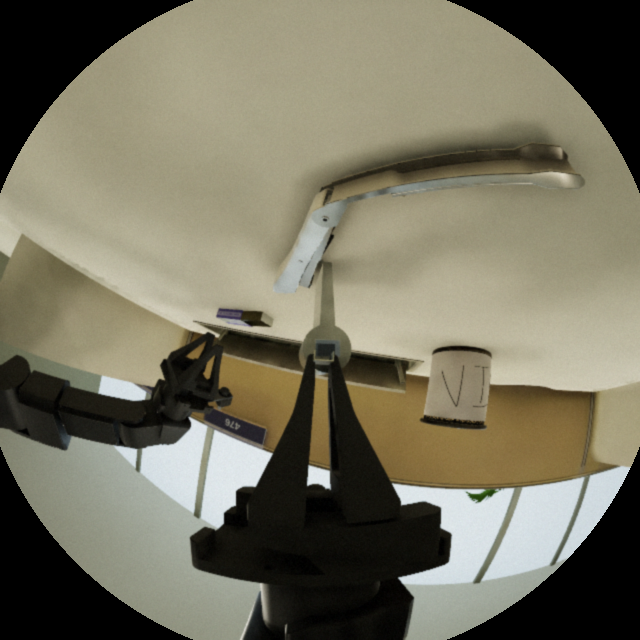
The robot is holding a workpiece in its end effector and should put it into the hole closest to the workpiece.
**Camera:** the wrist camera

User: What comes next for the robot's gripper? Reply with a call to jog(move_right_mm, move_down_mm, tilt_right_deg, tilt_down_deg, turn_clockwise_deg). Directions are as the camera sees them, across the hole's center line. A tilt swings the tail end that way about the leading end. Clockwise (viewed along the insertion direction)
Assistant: jog(3.6, -7.1, 6, 0, -3)
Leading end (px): (321, 360)
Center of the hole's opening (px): (327, 348)
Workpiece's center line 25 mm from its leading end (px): (324, 355)
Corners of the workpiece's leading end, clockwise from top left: (313, 355), (329, 356), (329, 365), (313, 364)
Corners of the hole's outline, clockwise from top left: (315, 339), (339, 340), (339, 356), (315, 355)
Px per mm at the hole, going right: 1.8
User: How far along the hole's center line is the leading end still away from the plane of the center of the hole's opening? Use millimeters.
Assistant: Hard to tell when looking along the axis: roughly 0 to 6 mm. A side view would help.
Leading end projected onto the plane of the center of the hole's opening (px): (321, 360)
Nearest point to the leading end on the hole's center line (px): (327, 347)
